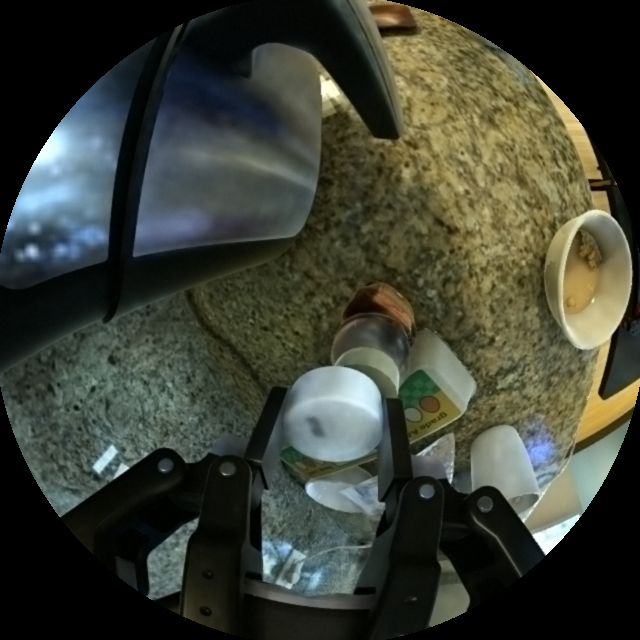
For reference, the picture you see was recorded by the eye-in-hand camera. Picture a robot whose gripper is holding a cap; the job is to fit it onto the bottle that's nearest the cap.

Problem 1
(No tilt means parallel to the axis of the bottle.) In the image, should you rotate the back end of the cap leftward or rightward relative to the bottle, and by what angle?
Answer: Leftward, 13°
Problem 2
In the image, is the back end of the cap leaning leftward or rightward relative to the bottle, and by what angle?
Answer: Rightward, 13°
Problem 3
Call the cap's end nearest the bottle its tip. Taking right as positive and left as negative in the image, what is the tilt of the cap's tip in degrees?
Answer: -13°
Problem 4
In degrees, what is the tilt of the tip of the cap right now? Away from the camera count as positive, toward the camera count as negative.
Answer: +4°
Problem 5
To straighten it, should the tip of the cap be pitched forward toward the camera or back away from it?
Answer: The tip should be pitched forward toward the camera.
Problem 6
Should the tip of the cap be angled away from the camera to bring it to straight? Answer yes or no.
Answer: no
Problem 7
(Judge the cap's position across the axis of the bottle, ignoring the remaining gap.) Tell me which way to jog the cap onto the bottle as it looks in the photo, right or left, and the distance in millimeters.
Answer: Right, 10 millimeters
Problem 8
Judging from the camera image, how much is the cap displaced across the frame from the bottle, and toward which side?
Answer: 10 mm toward the left
